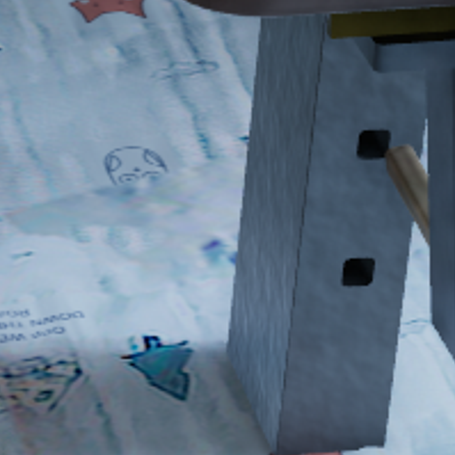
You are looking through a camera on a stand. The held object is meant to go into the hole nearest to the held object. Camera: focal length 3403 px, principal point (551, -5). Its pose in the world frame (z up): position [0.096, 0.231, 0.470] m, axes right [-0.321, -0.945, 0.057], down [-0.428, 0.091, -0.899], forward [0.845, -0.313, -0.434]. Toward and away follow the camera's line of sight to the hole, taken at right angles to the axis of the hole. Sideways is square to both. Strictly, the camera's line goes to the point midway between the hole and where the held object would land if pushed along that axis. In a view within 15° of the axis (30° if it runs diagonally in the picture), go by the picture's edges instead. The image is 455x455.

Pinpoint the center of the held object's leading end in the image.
(397, 155)
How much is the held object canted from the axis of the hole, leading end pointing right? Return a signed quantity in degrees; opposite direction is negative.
1
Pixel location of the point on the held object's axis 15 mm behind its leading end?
(414, 185)
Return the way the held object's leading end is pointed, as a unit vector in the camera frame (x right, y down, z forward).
[-0.30, -0.43, 0.85]
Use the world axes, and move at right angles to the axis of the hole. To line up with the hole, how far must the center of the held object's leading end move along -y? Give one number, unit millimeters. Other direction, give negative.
-2.7
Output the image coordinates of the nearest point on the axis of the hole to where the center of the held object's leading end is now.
(386, 165)
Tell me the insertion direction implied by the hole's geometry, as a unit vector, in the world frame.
[1.00, 0.00, 0.00]
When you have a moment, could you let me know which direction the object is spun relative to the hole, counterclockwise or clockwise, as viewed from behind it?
Counterclockwise
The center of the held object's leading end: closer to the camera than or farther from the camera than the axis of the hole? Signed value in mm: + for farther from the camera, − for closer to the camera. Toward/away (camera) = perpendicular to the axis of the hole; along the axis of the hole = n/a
-0.8
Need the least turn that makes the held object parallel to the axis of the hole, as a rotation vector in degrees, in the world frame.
[0, 0, 1]
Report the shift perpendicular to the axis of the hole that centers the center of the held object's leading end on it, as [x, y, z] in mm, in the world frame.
[0.0, 2.7, -2.4]
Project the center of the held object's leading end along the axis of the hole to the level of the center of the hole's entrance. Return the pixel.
(384, 134)
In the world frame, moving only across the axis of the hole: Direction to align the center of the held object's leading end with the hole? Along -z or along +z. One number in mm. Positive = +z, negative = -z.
-2.4
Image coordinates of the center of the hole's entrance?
(373, 144)
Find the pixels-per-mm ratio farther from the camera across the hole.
3.5
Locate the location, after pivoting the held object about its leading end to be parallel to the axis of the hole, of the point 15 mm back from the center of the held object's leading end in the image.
(415, 185)
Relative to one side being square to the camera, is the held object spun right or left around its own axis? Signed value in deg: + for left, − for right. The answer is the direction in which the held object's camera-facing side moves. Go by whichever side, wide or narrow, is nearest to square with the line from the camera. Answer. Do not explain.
-19
